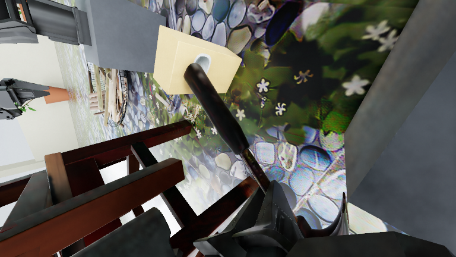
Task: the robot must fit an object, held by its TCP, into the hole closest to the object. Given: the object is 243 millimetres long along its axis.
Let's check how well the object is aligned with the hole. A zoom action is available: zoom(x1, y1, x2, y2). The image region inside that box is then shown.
zoom(130, 20, 250, 140)
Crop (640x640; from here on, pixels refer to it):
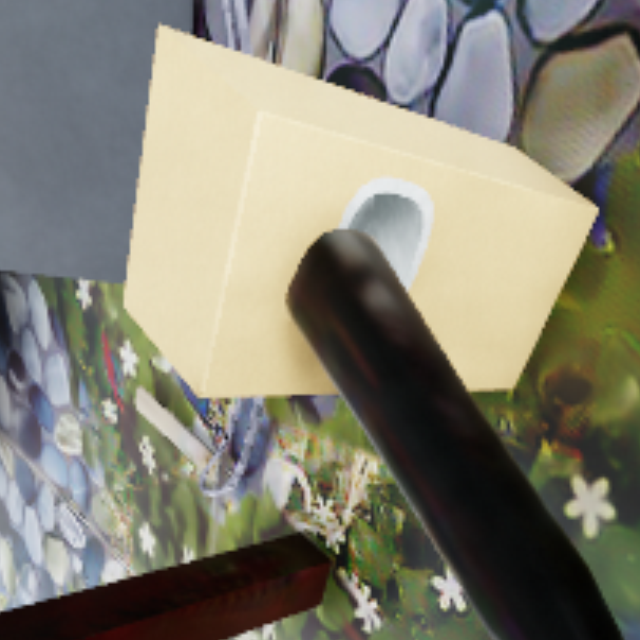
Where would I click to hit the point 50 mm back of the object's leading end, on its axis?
(423, 422)
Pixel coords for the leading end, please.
(328, 273)
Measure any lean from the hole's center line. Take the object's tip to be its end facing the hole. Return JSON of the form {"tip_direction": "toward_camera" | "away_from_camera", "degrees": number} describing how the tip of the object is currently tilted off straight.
{"tip_direction": "toward_camera", "degrees": 3.6}
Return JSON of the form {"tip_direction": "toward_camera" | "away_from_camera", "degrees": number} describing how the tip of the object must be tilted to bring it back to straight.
{"tip_direction": "away_from_camera", "degrees": 3.6}
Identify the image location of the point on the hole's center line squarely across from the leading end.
(386, 260)
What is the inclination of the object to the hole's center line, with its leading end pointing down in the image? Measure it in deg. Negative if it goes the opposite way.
-11.6
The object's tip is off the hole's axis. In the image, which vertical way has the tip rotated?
Up
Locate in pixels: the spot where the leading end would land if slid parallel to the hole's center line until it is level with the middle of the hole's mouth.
(321, 266)
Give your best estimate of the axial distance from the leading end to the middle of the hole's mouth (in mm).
3.3 mm
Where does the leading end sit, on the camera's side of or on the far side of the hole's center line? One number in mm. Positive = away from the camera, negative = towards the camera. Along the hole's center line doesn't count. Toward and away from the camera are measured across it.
-12.3
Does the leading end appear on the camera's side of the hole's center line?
yes
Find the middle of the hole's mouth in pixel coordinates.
(379, 254)
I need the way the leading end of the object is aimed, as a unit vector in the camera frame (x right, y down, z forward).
[-0.52, -0.81, 0.27]
